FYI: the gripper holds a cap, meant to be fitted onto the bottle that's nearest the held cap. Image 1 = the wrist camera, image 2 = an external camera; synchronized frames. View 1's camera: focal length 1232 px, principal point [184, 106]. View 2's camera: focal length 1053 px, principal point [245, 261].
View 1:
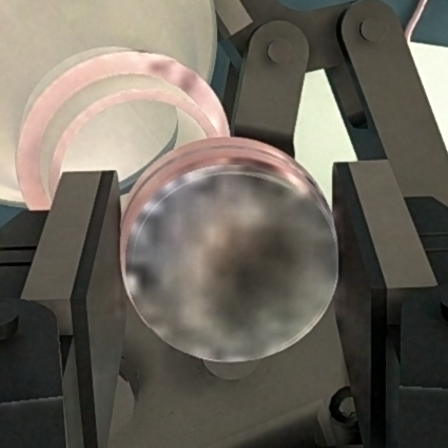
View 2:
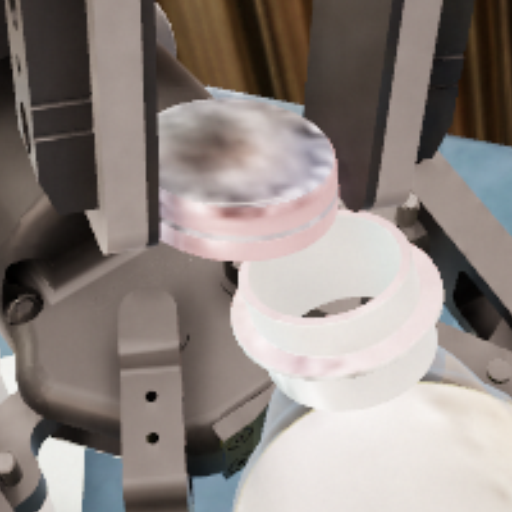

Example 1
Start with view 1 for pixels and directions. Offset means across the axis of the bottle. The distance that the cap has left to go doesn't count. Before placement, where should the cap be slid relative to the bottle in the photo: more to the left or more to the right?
It should be slid more to the left.
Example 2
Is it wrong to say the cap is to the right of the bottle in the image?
No
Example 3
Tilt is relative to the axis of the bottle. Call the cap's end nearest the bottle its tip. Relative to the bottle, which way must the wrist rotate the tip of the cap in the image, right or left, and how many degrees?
Left, 16 degrees
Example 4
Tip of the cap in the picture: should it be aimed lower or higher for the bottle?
higher
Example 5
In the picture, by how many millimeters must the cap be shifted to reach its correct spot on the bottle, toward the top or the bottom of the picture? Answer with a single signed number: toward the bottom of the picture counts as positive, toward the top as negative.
-5.2 mm
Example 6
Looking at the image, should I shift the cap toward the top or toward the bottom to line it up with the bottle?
Shift it toward the top of the image.
